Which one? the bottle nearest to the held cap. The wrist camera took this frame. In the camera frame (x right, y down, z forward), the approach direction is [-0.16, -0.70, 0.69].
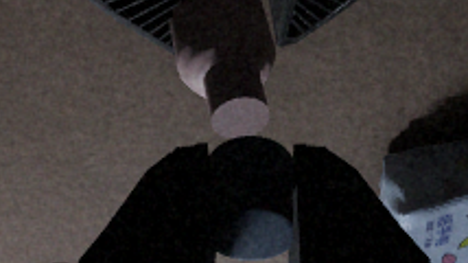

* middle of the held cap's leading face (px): (250, 163)
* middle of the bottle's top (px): (240, 118)
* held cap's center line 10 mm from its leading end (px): (250, 210)
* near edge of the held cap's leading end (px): (243, 133)
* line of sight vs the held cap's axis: 49 deg
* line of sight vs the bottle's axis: 47 deg

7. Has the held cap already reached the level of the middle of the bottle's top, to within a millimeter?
no
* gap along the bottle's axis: 18.2 mm
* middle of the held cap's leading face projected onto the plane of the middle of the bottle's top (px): (232, 90)

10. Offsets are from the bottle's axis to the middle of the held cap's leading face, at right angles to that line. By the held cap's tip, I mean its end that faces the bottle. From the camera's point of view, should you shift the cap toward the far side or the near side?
The far side

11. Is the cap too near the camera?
Yes

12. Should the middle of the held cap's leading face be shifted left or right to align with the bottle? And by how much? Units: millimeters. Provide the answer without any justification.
0.3 mm right

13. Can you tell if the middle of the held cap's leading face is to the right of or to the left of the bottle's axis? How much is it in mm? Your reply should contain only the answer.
0.3 mm left

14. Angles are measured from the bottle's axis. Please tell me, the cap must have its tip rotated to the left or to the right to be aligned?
To the left.
